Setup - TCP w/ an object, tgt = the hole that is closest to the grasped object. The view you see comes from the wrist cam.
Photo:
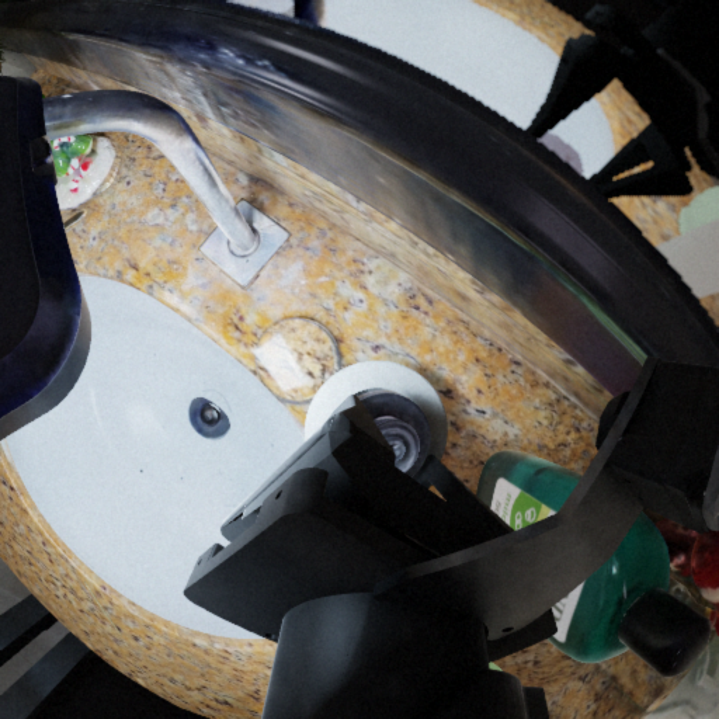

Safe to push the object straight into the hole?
No. Tilt the object's rear end 13° left and 4° toward the top of the picture, pivoting on its leading end. Then guide it straight in.
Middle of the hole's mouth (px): (377, 433)
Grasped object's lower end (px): (380, 440)
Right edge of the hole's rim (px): (422, 432)
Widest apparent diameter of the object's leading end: 101 px
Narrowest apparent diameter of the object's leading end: 92 px
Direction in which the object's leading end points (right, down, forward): [-0.26, -0.03, 0.97]
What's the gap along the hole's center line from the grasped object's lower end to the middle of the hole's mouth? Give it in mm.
Hard to tell from nearly end-on: about 17 to 38 mm. A side view would settle it.
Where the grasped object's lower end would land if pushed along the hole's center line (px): (376, 432)
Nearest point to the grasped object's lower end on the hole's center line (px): (381, 440)
